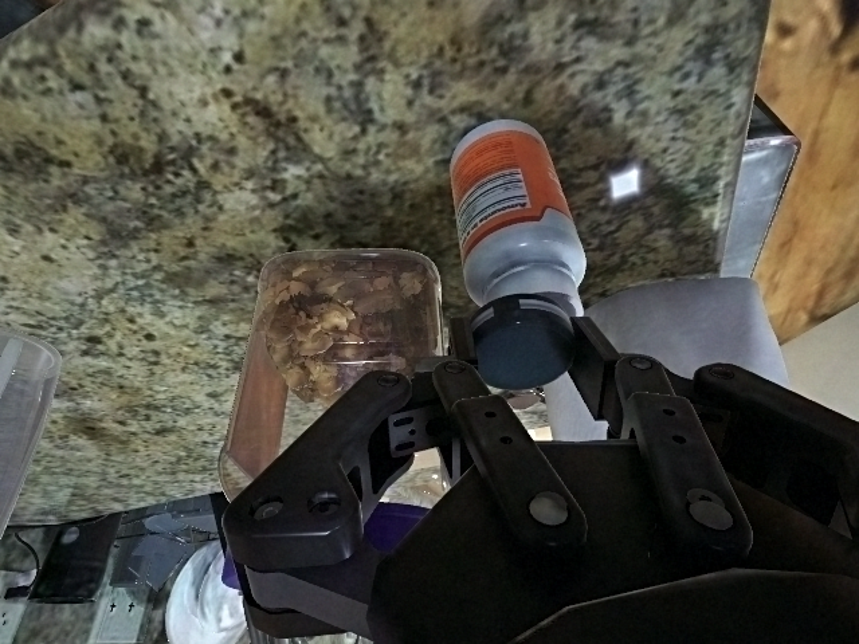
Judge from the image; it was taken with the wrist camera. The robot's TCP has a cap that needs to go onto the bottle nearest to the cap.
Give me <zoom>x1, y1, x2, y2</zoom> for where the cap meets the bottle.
<zoom>350, 210, 580, 440</zoom>
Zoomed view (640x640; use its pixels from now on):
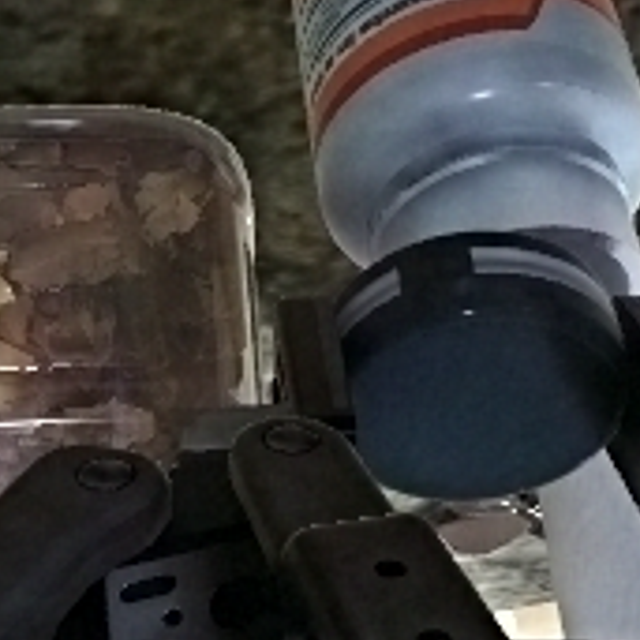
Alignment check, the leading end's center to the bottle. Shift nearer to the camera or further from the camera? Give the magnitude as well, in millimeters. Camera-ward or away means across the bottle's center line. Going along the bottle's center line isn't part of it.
further, 4.8 mm
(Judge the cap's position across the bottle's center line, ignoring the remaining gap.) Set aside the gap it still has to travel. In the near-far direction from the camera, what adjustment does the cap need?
Move it farther from the camera.
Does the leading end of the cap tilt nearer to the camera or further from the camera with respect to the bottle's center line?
further
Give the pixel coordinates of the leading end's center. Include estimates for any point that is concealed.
(464, 337)
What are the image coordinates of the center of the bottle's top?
(516, 310)
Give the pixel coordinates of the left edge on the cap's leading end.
(324, 366)
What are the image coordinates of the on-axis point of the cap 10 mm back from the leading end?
(475, 392)
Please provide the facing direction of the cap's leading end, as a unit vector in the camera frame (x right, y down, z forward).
[0.00, -0.70, 0.71]
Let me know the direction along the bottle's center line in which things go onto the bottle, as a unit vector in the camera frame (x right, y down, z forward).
[-0.05, -0.80, 0.59]
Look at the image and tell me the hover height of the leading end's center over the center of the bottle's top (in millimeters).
5.8 mm
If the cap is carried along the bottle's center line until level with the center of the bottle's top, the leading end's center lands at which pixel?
(457, 302)
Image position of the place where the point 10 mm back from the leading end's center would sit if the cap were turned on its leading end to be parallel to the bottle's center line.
(477, 399)
